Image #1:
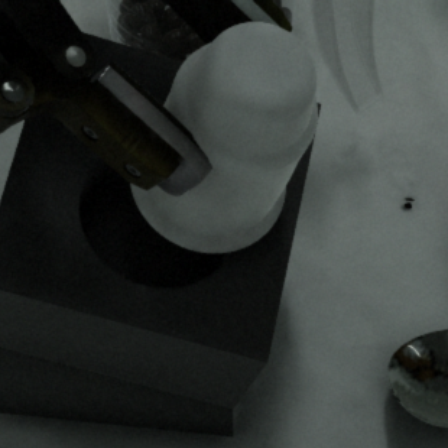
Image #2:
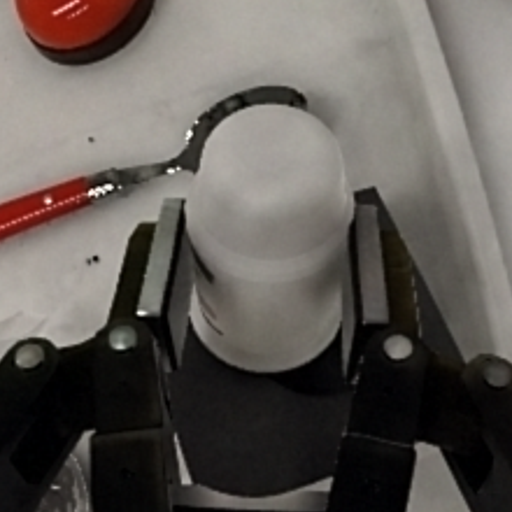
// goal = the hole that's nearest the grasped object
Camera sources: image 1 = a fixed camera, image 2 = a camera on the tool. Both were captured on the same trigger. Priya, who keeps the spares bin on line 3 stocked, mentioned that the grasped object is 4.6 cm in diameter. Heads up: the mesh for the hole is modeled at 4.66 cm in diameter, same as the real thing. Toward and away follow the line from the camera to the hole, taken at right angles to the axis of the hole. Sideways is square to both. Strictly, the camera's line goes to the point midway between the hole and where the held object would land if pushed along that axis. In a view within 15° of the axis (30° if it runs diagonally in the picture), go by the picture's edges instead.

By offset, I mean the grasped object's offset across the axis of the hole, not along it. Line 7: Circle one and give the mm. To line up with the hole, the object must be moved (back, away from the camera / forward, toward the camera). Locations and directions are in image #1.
Forward, toward the camera, 14.6 mm
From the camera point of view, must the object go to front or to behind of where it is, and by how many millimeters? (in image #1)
To front, 14.6 mm
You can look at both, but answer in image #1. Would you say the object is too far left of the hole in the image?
No
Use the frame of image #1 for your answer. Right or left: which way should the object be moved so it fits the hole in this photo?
left
